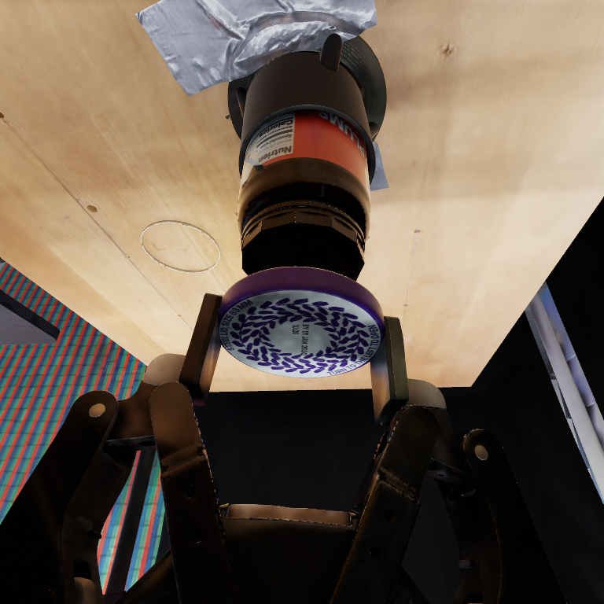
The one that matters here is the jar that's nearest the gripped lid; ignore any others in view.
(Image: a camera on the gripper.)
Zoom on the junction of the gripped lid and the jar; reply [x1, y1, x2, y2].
[150, 40, 460, 350]
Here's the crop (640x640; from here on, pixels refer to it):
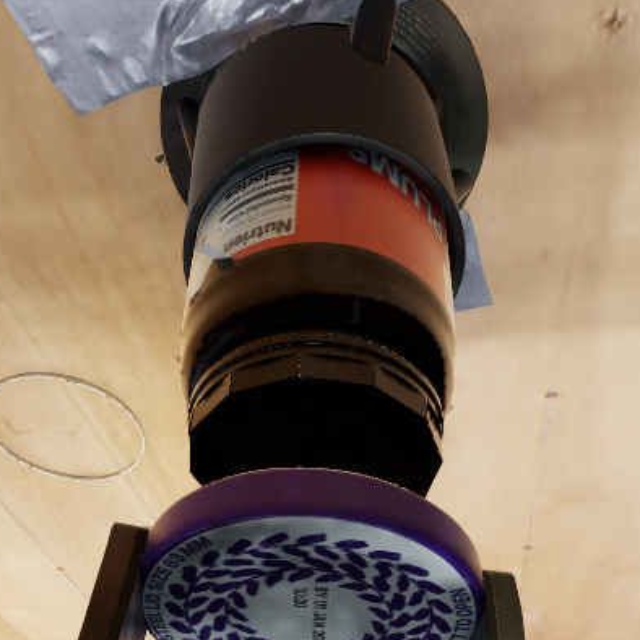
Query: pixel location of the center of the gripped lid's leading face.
(311, 579)
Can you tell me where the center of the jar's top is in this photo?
(314, 466)
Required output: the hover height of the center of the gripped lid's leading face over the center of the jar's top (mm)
35.8 mm
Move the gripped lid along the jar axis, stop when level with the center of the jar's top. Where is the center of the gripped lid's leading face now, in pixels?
(316, 439)
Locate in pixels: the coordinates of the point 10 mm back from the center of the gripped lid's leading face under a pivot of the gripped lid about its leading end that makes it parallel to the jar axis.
(309, 625)
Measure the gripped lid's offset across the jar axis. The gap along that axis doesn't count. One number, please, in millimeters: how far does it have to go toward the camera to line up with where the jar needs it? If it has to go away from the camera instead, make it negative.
-10.0 mm
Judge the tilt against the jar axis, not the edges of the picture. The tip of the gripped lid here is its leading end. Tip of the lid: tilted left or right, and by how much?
Right by 2°
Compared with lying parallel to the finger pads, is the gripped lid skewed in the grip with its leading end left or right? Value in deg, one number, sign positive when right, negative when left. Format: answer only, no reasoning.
0
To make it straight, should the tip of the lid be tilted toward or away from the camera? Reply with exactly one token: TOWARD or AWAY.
TOWARD
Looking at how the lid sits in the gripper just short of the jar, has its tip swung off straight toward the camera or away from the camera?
Its tip has swung 5° away from the camera.
